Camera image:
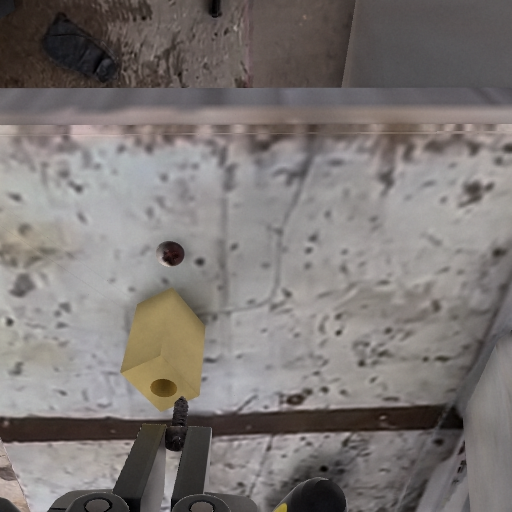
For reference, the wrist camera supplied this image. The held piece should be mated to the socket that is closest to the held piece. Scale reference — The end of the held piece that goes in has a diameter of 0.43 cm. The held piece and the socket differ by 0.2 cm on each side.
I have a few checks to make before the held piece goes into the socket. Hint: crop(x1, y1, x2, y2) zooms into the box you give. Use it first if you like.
crop(120, 340, 240, 460)
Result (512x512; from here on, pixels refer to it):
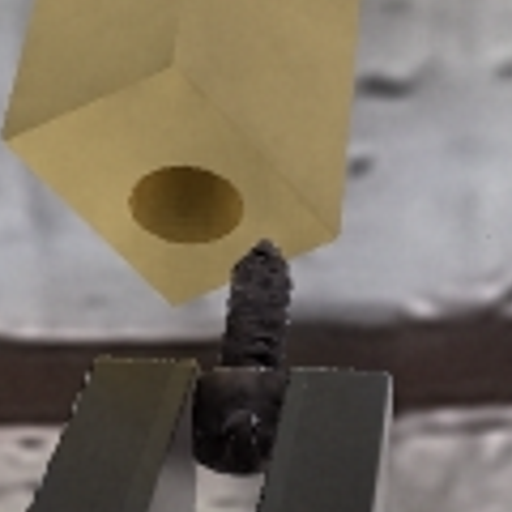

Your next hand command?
Move the held piece 5.9 mm to the left and 2.2 mm further from the camera. Then slide it straight in.
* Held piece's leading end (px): (264, 244)
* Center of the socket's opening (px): (186, 205)
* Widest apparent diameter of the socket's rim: 115 px
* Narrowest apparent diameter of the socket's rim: 77 px
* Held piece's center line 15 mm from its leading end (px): (241, 423)
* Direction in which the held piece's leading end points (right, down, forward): [-0.01, -0.56, 0.83]
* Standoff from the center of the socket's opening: 4.6 mm
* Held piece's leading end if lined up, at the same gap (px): (178, 256)
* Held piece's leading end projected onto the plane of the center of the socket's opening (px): (270, 194)
